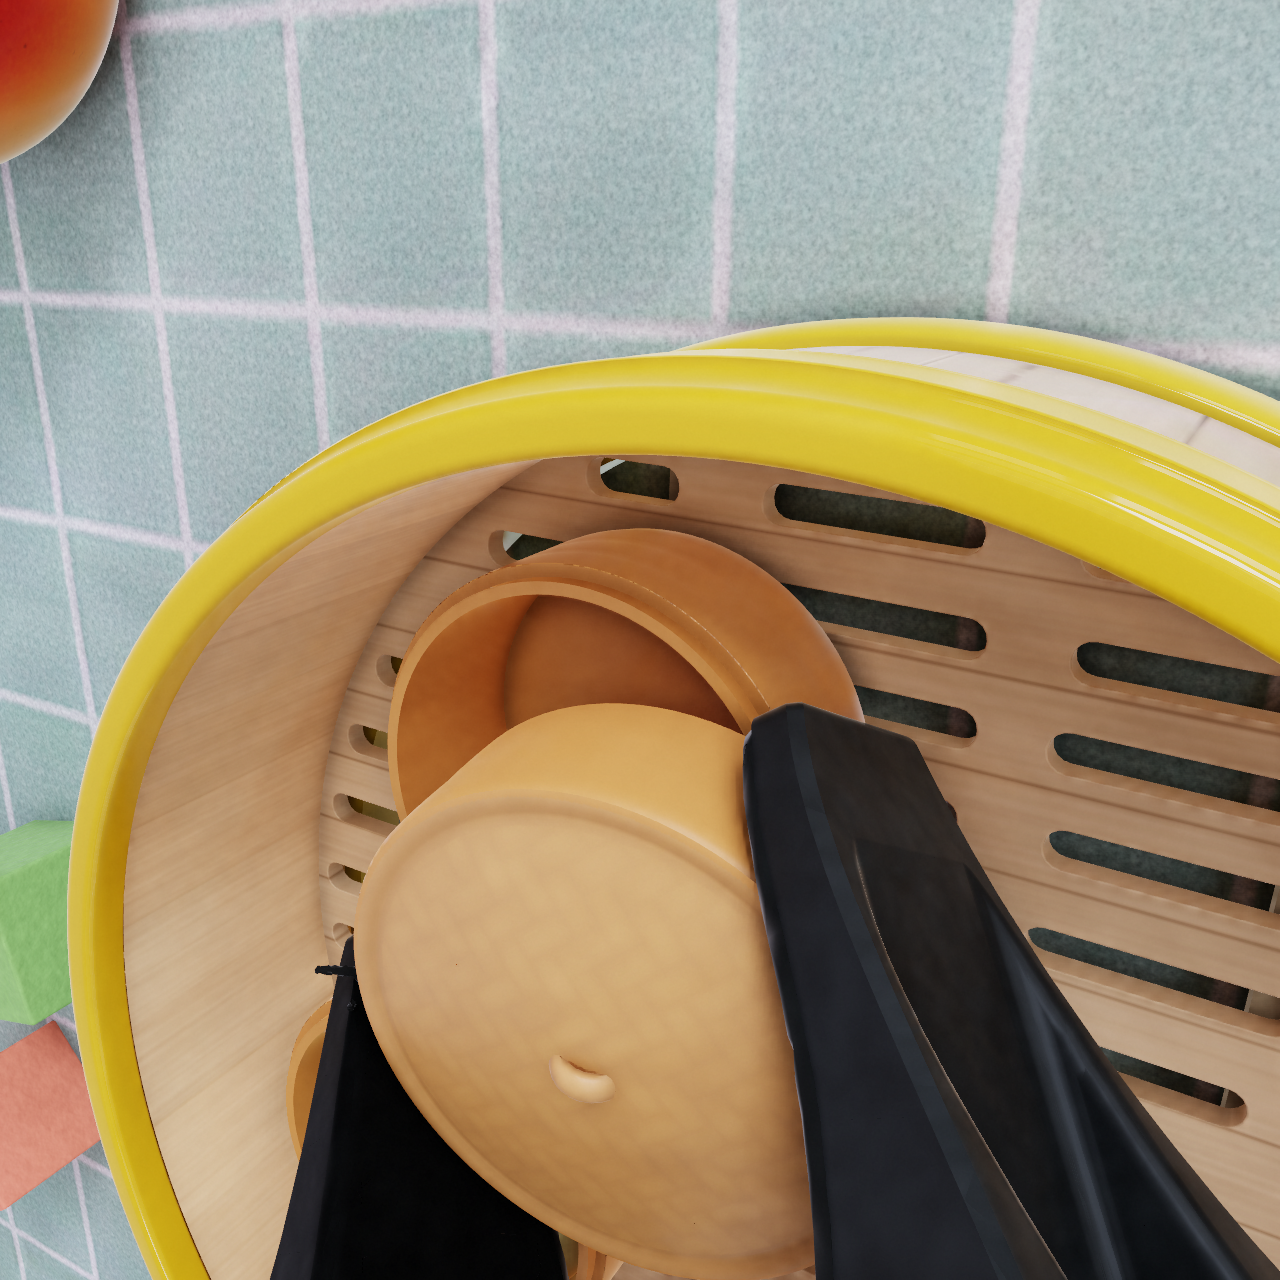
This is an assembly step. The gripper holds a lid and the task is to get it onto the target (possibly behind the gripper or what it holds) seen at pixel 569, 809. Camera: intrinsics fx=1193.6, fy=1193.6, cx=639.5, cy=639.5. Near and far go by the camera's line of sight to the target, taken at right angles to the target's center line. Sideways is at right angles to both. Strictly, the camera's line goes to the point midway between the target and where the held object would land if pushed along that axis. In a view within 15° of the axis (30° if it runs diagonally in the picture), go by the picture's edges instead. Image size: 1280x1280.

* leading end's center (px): (668, 946)
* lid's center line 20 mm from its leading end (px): (589, 1066)
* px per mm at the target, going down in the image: 8.1
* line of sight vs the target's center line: 42°
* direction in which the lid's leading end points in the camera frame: [0.42, -0.39, 0.82]
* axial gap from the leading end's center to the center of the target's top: 7.9 mm
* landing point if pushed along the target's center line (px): (700, 913)

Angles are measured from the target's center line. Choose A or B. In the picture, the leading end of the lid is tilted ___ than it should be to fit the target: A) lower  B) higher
B

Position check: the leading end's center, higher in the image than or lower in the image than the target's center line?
lower

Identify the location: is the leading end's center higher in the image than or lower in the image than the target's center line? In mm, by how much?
lower, 19.7 mm

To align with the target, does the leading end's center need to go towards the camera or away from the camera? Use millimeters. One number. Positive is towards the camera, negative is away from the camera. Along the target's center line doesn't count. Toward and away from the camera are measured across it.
-5.1

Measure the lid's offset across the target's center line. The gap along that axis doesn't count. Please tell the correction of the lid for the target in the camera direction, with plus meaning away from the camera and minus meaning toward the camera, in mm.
+5.1 mm
